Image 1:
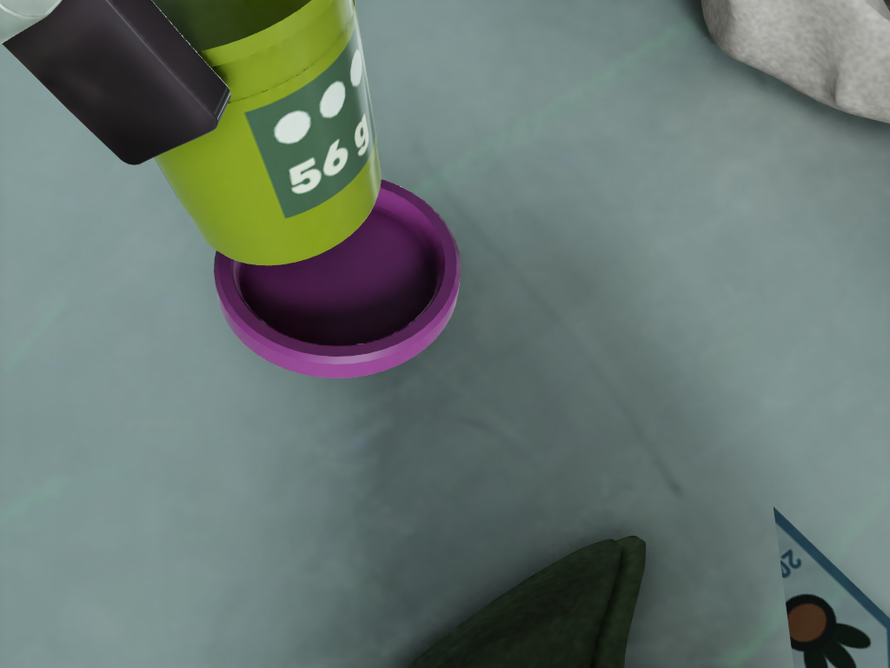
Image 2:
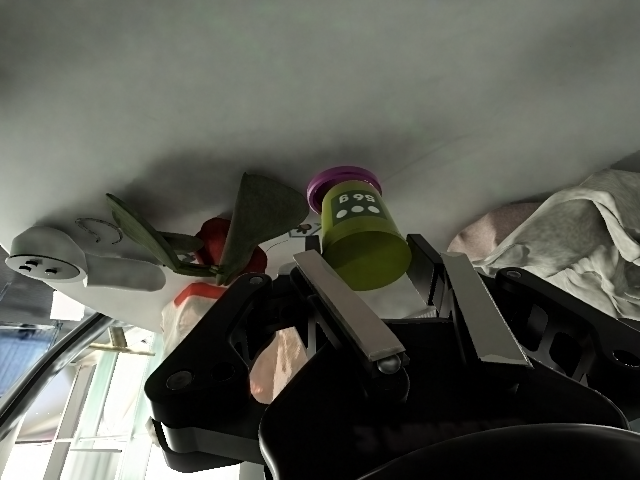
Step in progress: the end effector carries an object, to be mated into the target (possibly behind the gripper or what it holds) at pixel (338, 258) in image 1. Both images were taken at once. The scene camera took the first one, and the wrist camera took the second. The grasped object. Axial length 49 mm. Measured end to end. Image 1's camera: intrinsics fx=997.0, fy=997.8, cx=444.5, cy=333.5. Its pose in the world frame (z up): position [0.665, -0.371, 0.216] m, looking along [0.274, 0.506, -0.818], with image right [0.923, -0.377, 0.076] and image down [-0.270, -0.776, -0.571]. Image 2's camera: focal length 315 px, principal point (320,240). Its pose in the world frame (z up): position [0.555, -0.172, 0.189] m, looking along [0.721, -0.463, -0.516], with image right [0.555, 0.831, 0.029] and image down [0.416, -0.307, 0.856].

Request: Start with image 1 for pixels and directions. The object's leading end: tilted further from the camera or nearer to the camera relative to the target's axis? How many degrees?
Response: nearer, 5°

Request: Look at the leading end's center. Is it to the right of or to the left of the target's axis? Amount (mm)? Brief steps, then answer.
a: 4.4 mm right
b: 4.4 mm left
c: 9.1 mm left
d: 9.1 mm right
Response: Leading end at (289,197), target at (338,258)
Gap along the axis ≈ 12.4 mm
Pushed straight in, it lands at (293,238)
Its miss has a component of 44.7 px to the left
Scale that way ≈ 4.91 px/mm
Offset = 44.7 / 4.91 = 9.1 mm
=> c

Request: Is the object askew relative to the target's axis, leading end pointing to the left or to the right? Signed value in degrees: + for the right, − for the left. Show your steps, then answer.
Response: Leading end at (289,197)
30 mm back along its center line: (241,72)
If it were straight, that would be at (281,78)
The difference has a component of 40.1 px to the left
At about 5.89 px/mm, that's 40.1 / 5.89 = 6.8 mm
Its rear end leans asin(6.8 / 30) = 13° that way, so its leading end points to the right
=> 13

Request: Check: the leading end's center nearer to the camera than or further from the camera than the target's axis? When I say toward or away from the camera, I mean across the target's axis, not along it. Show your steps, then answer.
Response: Image 1: leading end at (289,197), target at (338,258)
Image 2: leading end at (351,204), target at (344,199)
Let g be the gap along the axis, d the offset away from image 1's camera, and s the offset to the right in image 1
s ≈ -9.1 mm
In image 1 it looks 12.0 mm out along the axis: 0.63 g + 0.78 d + 0.03 s = 12.0
In image 2 it looks 3.6 mm out along the axis: 0.79 g - 0.12 d + 0.61 s = 3.6
Solving: g = 12.4 mm, d = 5.7 mm
=> further

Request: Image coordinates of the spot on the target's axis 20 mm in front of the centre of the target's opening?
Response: (337,191)

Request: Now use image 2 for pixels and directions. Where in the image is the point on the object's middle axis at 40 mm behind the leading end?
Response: (359,251)

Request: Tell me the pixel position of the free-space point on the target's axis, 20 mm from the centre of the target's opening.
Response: (346,223)

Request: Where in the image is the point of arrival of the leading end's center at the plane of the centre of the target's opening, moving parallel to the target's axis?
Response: (349,188)
